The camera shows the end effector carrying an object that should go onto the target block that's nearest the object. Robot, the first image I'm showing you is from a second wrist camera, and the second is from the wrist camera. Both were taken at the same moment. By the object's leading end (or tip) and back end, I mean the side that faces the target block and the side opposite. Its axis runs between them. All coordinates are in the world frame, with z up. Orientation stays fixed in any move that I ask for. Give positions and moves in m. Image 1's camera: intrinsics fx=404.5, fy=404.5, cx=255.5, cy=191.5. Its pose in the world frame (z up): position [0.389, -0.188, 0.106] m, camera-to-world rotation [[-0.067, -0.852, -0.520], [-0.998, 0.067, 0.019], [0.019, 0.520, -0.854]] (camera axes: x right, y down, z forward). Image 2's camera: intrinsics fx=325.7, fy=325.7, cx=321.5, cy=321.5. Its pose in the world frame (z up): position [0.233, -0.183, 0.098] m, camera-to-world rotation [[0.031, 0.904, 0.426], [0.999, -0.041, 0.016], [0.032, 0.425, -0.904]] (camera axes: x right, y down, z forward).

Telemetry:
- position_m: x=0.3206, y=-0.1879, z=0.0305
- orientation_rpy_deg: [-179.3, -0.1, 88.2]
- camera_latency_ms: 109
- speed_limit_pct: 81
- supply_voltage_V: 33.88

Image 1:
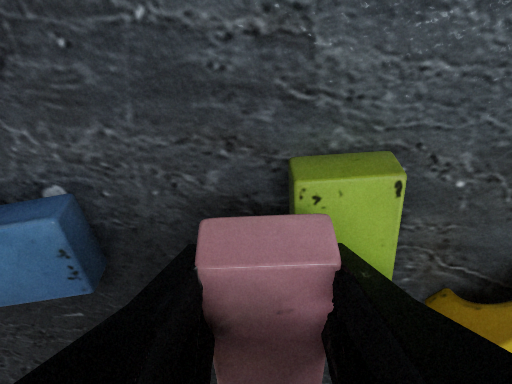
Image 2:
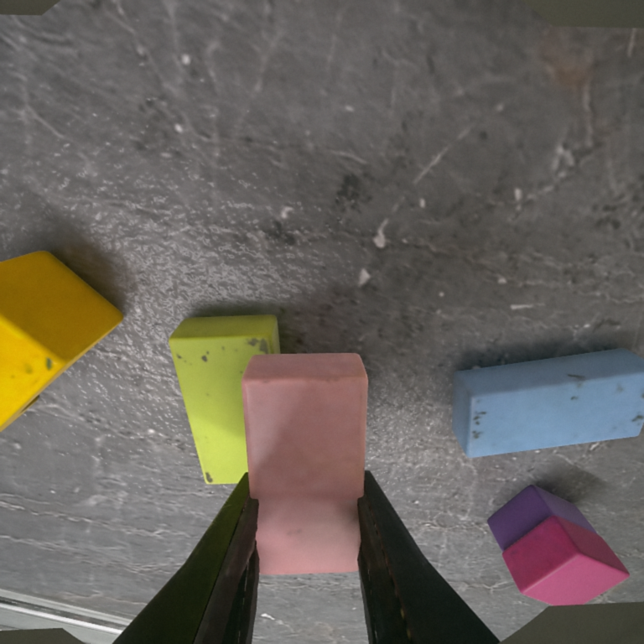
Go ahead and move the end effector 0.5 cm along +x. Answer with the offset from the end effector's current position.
x=0.0050, y=0.0000, z=0.0000
